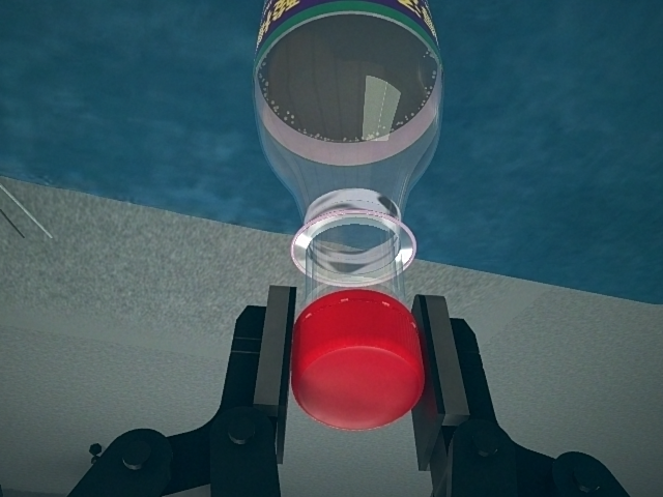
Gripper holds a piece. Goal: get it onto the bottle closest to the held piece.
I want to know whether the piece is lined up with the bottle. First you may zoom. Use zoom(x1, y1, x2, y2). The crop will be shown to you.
zoom(210, 210, 450, 450)
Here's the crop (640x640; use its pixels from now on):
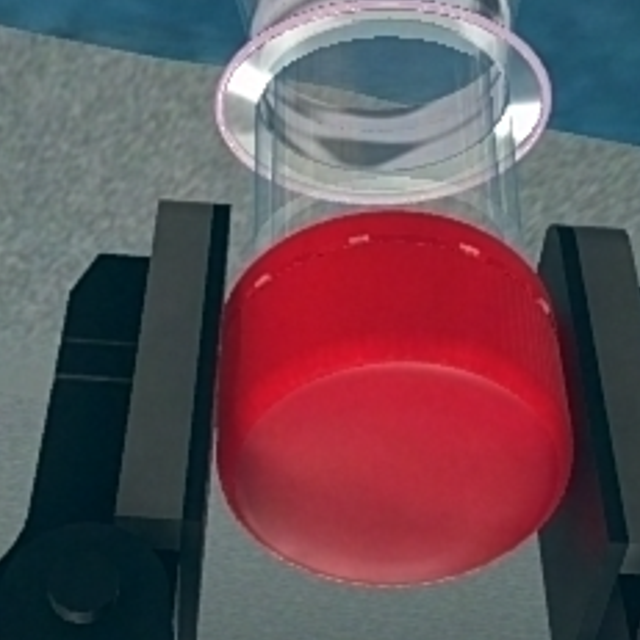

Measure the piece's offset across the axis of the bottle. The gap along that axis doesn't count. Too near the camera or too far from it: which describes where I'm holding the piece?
Too far from it.

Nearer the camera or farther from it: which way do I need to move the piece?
Nearer the camera.

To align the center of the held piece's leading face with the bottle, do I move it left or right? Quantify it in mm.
right, 0.4 mm

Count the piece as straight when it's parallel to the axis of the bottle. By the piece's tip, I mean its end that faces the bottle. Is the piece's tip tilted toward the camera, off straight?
No.

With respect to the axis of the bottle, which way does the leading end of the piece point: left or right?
left

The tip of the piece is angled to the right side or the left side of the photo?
It is angled to the left side.

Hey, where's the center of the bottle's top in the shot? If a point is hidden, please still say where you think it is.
(388, 253)

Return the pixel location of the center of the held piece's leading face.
(386, 339)

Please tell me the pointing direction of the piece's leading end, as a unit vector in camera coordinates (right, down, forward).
[-0.02, -0.57, 0.82]

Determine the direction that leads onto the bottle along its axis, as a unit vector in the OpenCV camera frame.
[0.00, -0.79, 0.61]

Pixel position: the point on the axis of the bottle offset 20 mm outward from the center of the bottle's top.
(394, 453)

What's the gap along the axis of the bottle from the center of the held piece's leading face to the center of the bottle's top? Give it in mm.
7.3 mm

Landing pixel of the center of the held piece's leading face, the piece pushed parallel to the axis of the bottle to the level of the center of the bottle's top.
(384, 271)

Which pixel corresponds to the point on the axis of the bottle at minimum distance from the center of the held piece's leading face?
(390, 322)
